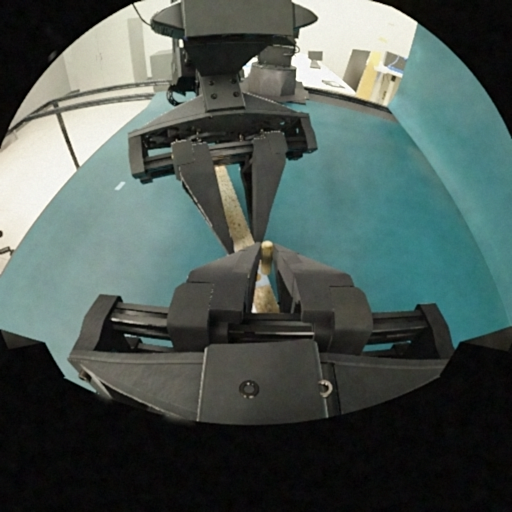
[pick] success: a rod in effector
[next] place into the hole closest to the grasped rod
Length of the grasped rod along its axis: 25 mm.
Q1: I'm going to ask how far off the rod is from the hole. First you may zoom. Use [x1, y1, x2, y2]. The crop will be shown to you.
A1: [220, 220, 320, 320]
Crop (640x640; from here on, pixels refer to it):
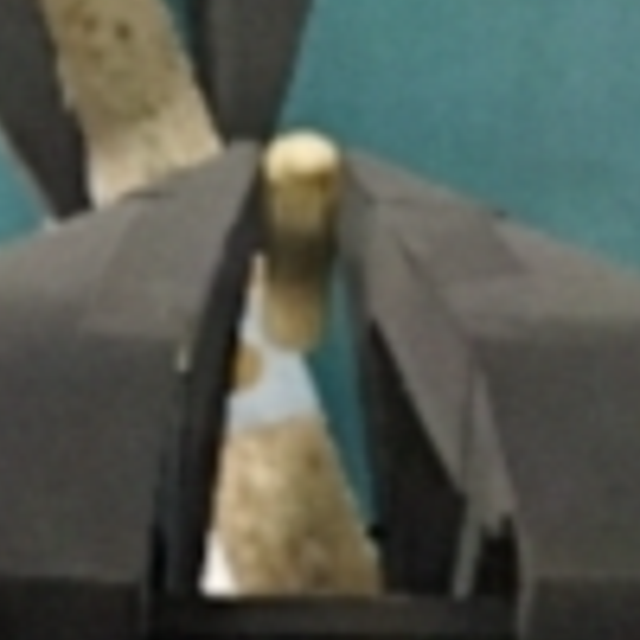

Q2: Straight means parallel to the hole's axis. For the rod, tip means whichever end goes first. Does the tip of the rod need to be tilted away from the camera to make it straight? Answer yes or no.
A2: yes

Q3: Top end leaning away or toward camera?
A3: away
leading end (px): [293, 335]
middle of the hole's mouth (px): [230, 365]
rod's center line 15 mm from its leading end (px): [299, 229]
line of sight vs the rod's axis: 48.7°
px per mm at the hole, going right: 8.6
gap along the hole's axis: 8.3 mm
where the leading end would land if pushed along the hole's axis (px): [286, 374]
